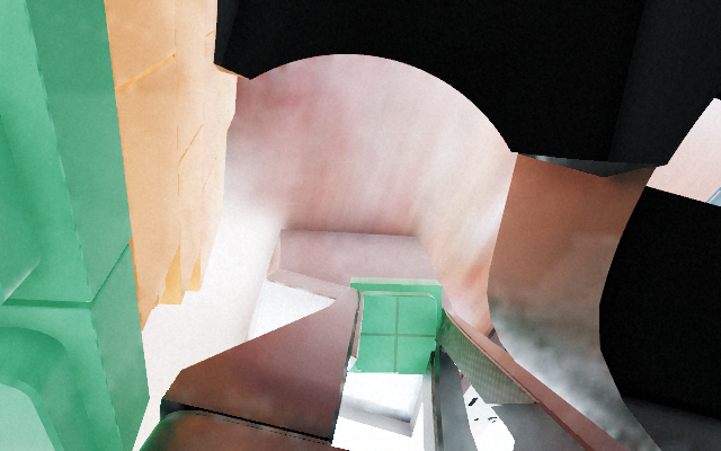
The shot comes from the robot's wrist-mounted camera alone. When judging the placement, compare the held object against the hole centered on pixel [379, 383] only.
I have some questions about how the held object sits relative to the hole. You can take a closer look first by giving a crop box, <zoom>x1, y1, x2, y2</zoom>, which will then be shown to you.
<zoom>230, 61, 620, 451</zoom>
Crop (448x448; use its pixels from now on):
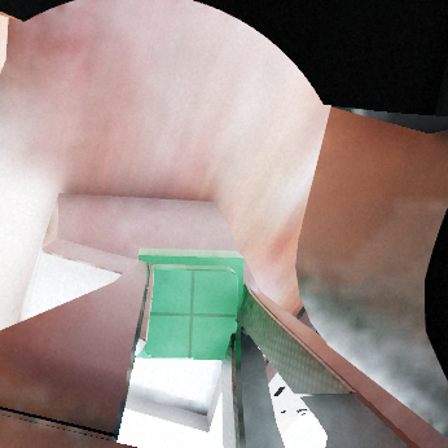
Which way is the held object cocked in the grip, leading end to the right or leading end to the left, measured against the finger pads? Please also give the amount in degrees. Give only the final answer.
0°
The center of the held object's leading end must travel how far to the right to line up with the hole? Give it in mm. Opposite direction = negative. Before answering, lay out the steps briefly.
Leading end at (186, 297), hole at (171, 370)
Gap along the axis ≈ 3.5 mm
Pushed straight in, it lands at (185, 293)
Its miss has a component of 16.8 px to the right
Scale that way ≈ 3.01 px/mm
Offset = 16.8 / 3.01 = 5.6 mm
Answer: -5.6
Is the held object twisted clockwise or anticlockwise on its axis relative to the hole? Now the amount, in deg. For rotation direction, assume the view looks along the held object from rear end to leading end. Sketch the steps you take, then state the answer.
Across its leading end, its midline runs from (137, 296) to (234, 299)
Matched to the hole, that would run from (139, 285) to (233, 309)
So it's rolled about 13° anticlockwise
Answer: 13° anticlockwise
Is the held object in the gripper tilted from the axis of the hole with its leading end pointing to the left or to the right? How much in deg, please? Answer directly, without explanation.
4° left
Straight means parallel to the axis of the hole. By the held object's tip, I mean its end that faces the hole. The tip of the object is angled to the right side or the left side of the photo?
It is angled to the left side.
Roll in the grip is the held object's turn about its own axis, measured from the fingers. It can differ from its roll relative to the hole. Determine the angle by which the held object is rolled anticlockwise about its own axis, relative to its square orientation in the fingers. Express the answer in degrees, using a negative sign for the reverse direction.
12
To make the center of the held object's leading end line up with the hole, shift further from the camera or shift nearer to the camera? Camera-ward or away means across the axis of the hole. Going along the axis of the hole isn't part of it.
further
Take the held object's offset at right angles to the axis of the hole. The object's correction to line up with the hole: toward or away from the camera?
Away
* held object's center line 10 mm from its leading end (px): (189, 309)
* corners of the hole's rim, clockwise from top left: (133, 305), (238, 335), (208, 433), (107, 403)
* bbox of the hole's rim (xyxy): [107, 305, 238, 433]
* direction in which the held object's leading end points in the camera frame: [-0.01, -0.06, 1.00]
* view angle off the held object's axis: 20°
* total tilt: 4°
